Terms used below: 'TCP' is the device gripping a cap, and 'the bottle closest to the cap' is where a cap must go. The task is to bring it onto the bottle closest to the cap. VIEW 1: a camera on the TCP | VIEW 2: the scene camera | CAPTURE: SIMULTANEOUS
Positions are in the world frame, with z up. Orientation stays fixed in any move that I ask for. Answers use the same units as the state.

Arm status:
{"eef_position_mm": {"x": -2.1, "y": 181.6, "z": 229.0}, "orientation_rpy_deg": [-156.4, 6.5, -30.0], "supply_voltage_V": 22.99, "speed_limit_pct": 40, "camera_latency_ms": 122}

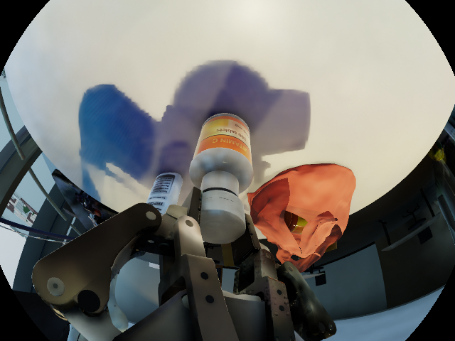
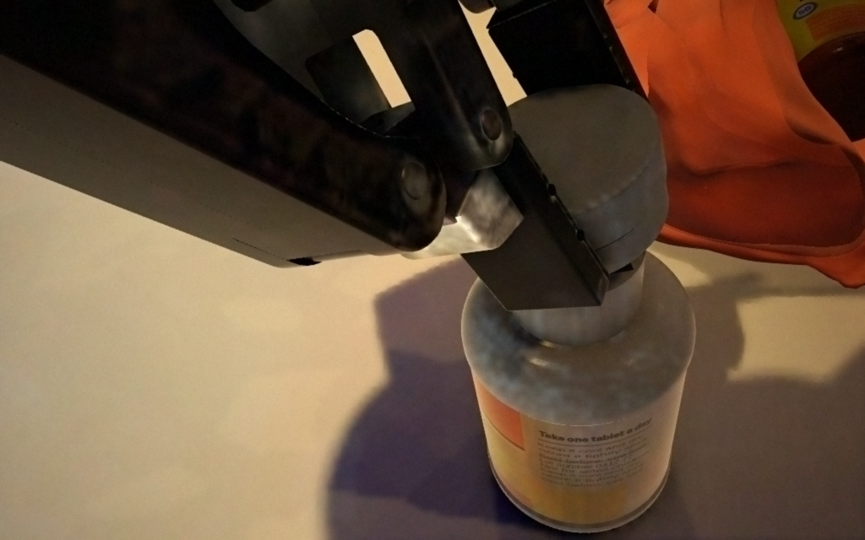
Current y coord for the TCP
181.6
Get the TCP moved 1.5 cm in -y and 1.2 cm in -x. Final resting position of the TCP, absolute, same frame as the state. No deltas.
{"x": -14.1, "y": 166.6, "z": 229.0}
